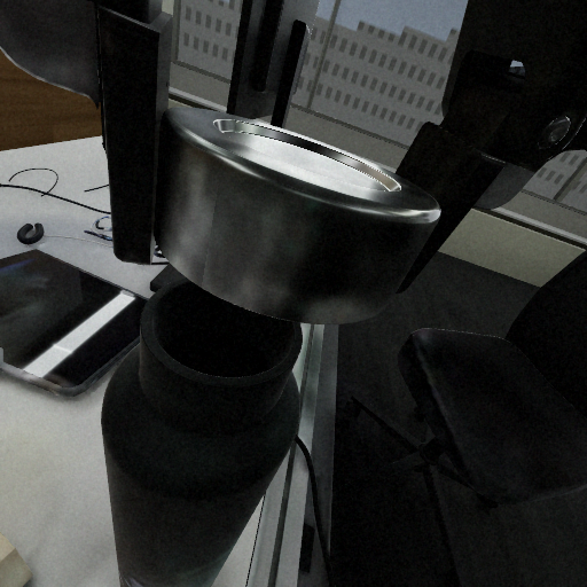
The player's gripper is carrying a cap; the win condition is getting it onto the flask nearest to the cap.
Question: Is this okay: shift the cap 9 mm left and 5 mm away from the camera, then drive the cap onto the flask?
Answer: Yes. It's already straight, so go ahead.
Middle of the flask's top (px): [228, 319]
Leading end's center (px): [281, 246]
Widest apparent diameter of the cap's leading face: 248 px
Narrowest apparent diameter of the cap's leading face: 109 px
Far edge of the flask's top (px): [242, 277]
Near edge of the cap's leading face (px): [270, 319]
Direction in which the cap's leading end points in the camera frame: [-0.30, 0.80, 0.53]
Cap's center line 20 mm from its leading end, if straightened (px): [307, 162]
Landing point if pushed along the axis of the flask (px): [253, 337]
